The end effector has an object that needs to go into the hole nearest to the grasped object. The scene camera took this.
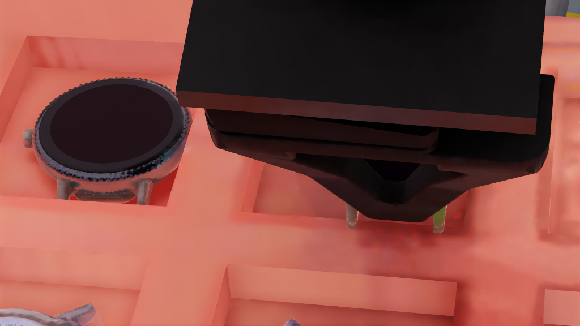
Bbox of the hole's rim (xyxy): [237, 48, 484, 228]
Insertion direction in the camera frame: [0.05, 0.76, 0.65]
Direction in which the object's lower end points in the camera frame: [0.08, 0.49, 0.87]
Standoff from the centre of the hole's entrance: 11.6 mm
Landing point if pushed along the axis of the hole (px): (401, 179)
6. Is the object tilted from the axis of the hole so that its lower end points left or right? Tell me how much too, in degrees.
Right, 1.2°
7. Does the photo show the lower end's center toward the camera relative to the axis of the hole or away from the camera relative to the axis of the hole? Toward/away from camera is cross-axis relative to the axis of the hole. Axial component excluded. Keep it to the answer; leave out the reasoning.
Toward
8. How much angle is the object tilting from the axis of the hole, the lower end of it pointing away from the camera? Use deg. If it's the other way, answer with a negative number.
20.1
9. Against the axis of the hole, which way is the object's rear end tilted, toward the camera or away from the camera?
Toward
